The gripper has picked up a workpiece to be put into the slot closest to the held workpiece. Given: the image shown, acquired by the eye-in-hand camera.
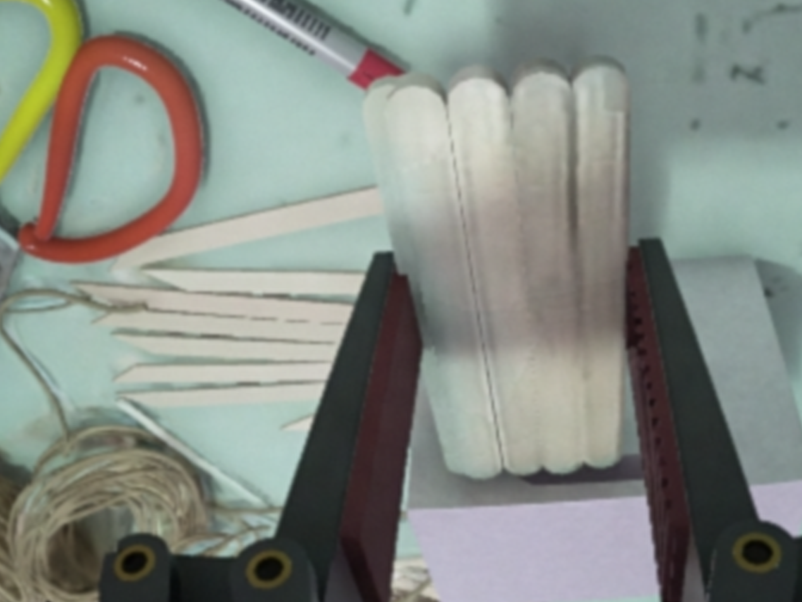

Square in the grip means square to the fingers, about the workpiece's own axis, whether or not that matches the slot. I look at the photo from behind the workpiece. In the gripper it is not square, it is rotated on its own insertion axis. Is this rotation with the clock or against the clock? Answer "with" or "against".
against
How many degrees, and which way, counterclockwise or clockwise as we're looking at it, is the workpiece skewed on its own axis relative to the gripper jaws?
3 degrees counterclockwise
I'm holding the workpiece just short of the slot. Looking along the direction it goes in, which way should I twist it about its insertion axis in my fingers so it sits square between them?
Clockwise
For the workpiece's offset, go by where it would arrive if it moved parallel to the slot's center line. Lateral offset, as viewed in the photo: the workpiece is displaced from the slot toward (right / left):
Left
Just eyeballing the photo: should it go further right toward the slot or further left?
It should go further right.
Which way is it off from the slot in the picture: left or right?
Left
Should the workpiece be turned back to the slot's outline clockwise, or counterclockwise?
clockwise
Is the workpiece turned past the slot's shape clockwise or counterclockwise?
counterclockwise
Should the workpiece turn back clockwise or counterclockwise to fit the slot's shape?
clockwise
